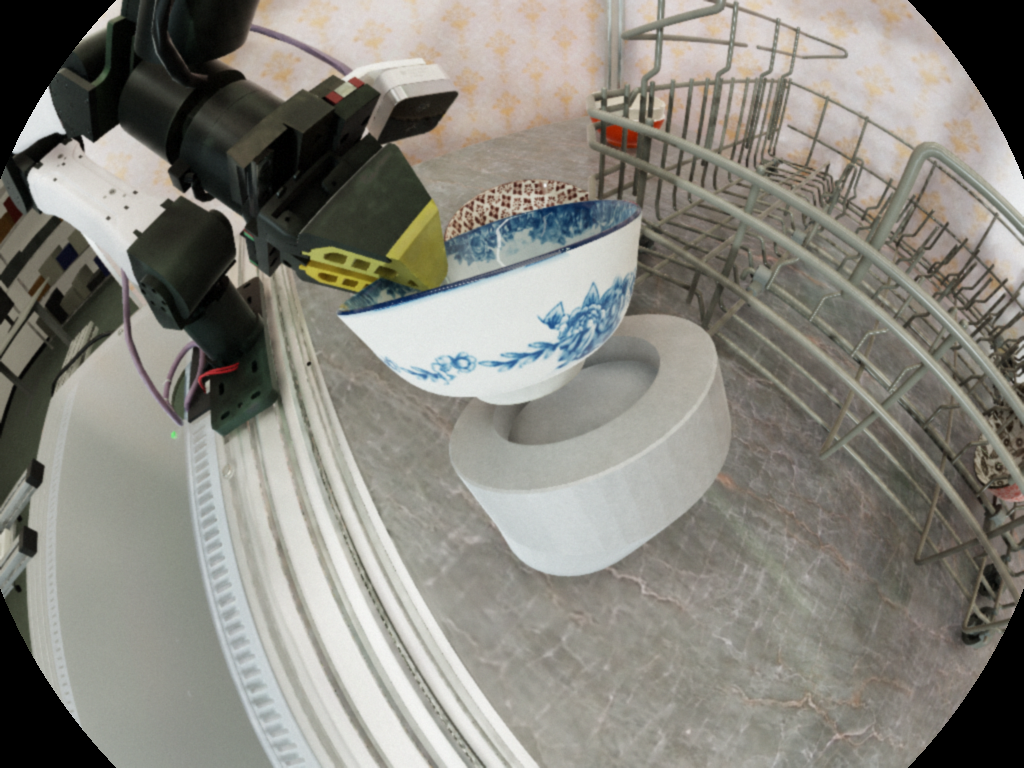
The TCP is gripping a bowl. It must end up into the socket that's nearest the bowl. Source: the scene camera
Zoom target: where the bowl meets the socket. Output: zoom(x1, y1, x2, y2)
zoom(370, 160, 770, 560)
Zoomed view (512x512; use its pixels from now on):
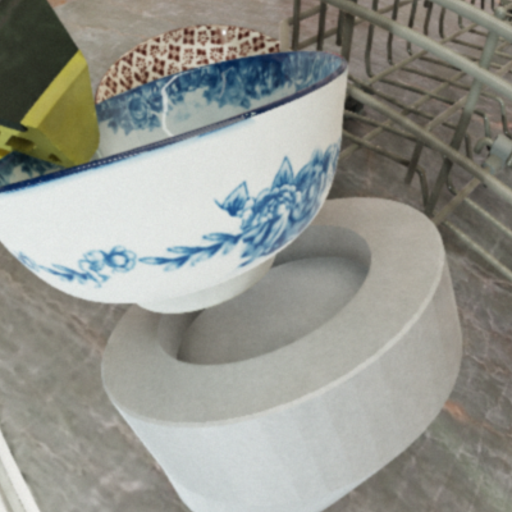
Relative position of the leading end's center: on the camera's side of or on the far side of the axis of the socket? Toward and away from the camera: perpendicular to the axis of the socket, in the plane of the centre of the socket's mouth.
far side
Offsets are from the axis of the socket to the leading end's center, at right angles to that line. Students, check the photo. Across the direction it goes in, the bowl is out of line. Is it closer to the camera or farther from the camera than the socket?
Farther
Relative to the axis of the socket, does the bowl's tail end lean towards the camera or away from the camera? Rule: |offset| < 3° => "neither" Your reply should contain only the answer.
towards
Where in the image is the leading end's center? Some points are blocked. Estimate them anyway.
[202, 268]
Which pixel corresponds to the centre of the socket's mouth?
[259, 285]
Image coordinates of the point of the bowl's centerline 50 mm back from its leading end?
[150, 123]
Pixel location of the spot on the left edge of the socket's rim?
[157, 336]
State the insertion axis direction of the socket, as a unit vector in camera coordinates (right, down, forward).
[0.45, 0.80, 0.39]
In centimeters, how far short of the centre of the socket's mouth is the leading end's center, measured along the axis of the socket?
0.64 cm
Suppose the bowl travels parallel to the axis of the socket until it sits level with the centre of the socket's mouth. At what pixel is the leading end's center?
[210, 284]
